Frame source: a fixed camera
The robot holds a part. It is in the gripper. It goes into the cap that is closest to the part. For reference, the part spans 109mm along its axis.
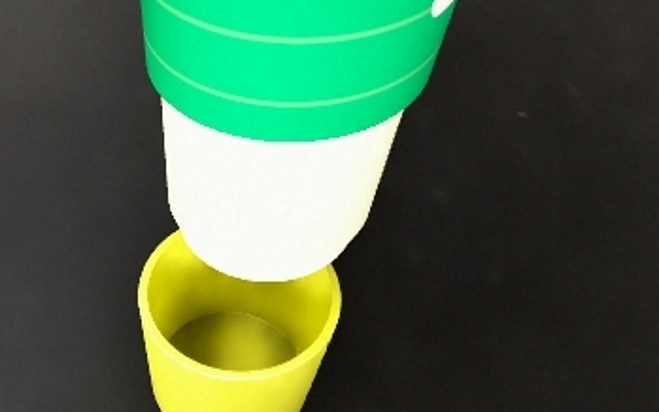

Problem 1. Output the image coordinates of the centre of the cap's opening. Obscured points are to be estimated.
[238, 290]
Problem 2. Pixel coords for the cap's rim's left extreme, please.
[148, 279]
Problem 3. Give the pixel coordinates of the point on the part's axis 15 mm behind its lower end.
[275, 125]
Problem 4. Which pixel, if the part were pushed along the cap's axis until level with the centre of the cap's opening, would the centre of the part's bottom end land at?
[258, 255]
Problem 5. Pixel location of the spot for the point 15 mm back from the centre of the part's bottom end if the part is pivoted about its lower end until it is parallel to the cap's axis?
[278, 129]
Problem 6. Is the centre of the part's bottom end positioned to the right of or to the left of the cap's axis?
Right
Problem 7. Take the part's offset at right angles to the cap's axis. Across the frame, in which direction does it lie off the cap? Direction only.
right
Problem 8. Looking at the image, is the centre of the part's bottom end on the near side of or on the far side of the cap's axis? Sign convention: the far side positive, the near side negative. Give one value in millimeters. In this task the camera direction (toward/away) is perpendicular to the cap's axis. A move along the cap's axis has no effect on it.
+7.1
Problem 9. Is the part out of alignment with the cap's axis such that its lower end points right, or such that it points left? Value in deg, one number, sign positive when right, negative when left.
+1
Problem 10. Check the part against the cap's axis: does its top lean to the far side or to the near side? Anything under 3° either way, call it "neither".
neither
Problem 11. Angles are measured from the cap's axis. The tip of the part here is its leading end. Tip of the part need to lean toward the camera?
No
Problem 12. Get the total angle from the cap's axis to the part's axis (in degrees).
2°
